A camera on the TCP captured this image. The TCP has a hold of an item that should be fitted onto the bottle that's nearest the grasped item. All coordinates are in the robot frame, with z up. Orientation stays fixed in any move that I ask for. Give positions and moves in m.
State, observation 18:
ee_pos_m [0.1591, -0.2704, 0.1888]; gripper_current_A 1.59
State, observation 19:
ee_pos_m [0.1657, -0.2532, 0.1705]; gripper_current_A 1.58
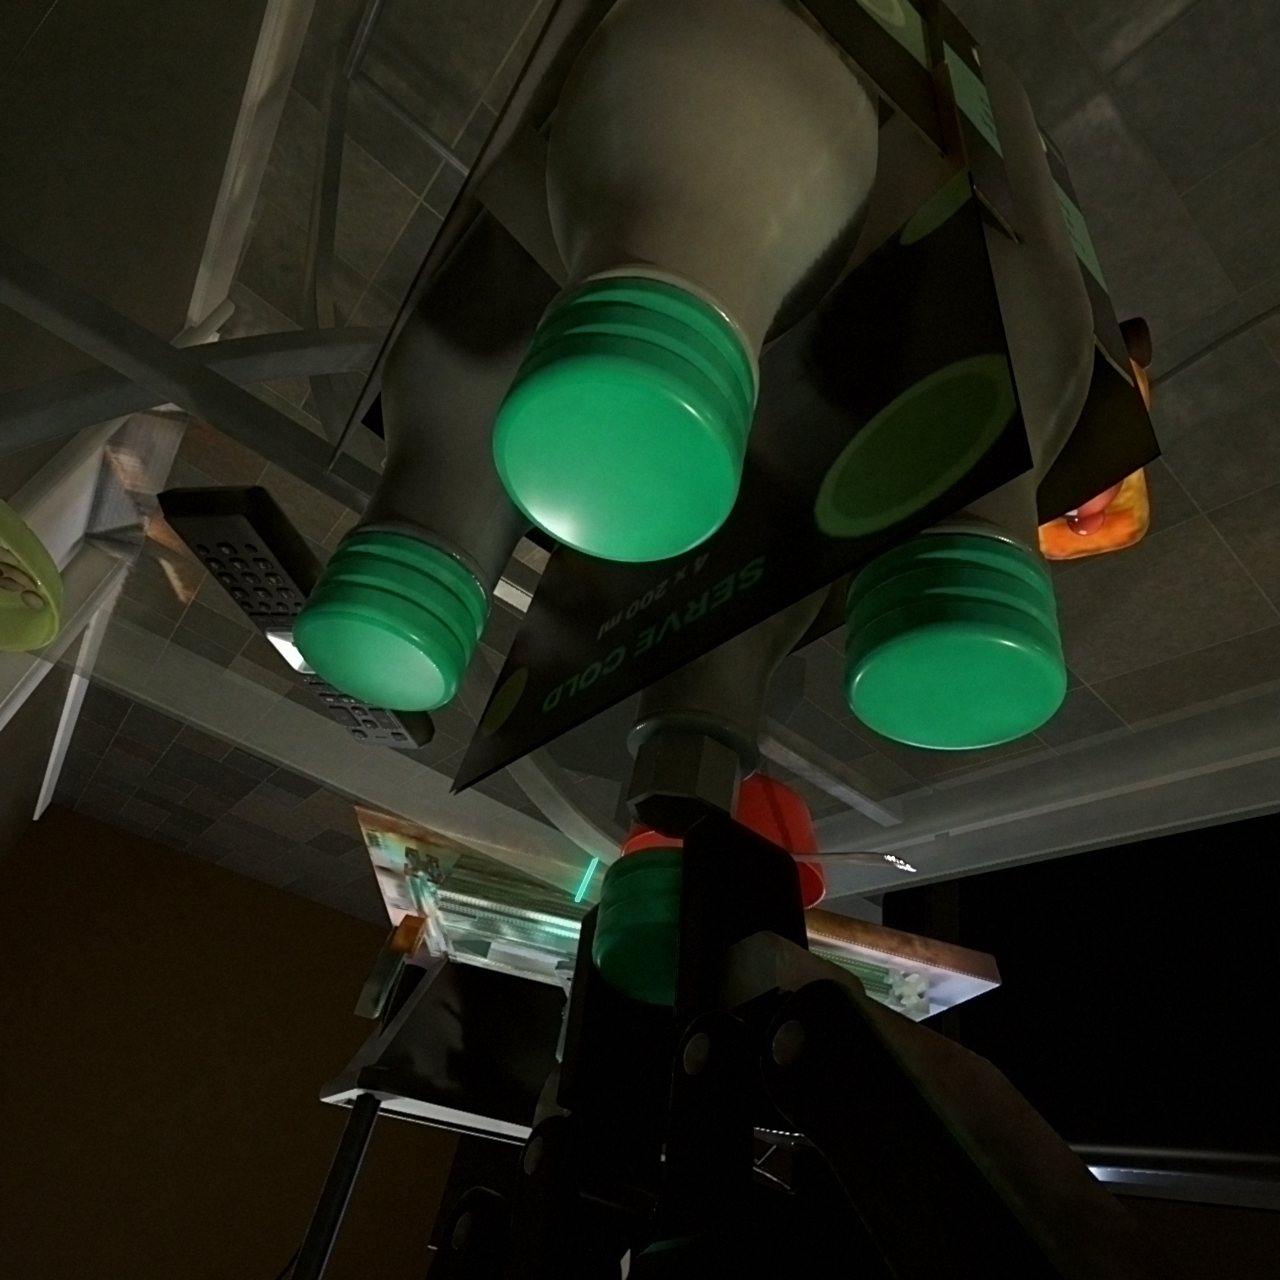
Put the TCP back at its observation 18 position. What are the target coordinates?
[0.1591, -0.2704, 0.1888]
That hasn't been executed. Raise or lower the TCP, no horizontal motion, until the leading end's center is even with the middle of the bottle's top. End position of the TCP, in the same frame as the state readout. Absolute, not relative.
[0.1657, -0.2532, 0.1605]
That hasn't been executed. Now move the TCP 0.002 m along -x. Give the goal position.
[0.1637, -0.2532, 0.1705]
